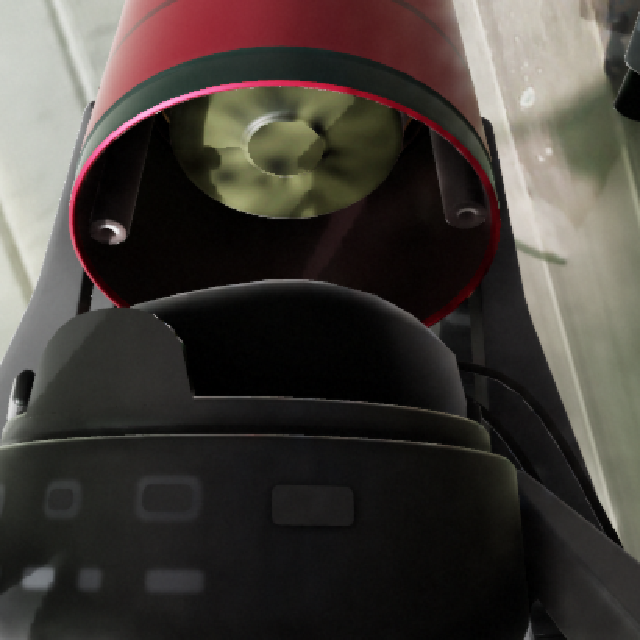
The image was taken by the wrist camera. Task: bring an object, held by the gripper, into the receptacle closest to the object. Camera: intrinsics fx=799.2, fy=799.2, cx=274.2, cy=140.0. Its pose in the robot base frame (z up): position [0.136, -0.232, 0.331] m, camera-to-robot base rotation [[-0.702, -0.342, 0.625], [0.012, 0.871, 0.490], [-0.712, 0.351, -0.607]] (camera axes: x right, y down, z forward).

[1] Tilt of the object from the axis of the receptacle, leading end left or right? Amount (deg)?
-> 1.3° left

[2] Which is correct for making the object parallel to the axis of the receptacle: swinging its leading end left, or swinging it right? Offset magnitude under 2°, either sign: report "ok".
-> ok

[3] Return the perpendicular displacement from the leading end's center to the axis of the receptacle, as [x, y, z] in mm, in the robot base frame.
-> [-0.3, 0.3, -0.4]

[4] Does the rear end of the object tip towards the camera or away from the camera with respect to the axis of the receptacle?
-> away

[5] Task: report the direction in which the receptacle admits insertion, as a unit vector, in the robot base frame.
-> [0.67, -0.24, -0.70]

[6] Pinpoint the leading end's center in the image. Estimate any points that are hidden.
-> (277, 307)

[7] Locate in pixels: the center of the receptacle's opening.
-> (282, 246)

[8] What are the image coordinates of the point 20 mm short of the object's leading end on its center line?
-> (276, 458)

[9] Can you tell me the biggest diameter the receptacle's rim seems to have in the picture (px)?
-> 415

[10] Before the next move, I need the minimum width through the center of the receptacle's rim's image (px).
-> 270

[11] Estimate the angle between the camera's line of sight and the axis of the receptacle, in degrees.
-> 50.7

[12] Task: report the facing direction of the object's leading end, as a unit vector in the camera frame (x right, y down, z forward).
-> [0.01, -0.89, 0.46]

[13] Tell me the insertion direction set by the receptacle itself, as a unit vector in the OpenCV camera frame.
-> [0.03, -0.68, 0.73]

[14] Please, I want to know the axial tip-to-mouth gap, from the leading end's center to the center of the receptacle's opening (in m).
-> 0.011

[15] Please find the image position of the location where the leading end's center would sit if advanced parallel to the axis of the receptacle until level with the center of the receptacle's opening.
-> (279, 245)
